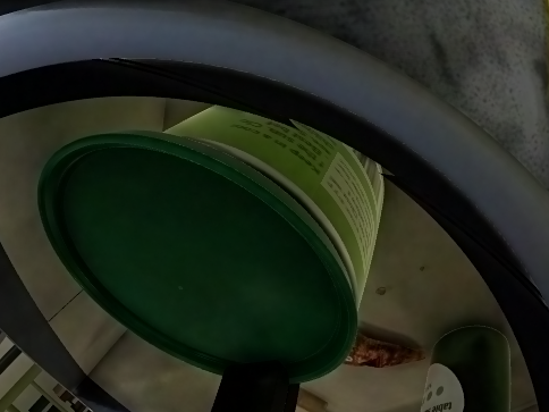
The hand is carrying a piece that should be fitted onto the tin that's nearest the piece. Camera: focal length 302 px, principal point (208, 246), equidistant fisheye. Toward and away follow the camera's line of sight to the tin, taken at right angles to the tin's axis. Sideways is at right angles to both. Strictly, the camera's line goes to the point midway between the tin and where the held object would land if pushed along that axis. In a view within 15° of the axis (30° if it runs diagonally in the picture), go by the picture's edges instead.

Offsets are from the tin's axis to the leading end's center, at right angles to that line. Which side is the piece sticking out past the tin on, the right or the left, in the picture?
left
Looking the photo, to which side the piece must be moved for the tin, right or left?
Right
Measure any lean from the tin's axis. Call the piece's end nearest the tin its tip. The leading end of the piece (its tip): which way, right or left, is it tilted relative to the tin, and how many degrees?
Left, 8°
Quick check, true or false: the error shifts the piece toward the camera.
True
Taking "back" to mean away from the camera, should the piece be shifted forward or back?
back
